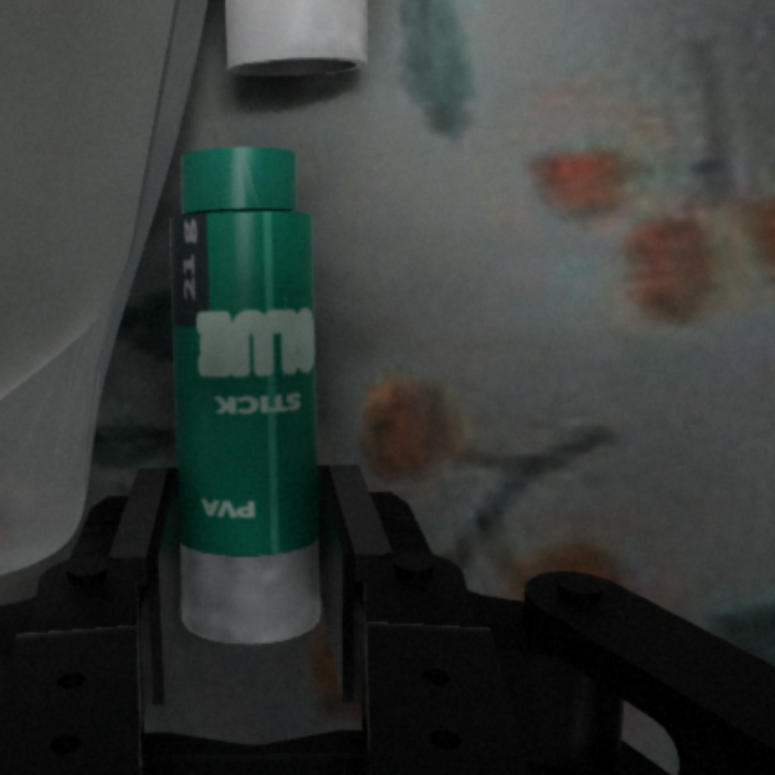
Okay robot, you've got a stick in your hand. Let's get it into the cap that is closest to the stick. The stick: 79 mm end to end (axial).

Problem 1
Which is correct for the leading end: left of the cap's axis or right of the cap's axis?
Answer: left
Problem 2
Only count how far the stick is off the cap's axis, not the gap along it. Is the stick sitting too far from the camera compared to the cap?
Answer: No
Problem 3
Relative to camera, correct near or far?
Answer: Far
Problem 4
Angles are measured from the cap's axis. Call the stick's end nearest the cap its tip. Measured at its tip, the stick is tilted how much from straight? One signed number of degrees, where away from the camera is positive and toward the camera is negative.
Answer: +7°
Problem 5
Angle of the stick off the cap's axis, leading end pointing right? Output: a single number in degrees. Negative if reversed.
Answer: 0
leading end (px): (238,155)
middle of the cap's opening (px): (296,68)
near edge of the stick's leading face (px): (236,145)
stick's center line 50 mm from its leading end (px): (246,451)
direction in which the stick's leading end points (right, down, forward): [-0.03, -1.00, -0.06]
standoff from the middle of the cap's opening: 14.9 mm
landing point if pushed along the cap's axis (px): (236,62)
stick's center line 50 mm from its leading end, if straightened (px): (247,444)
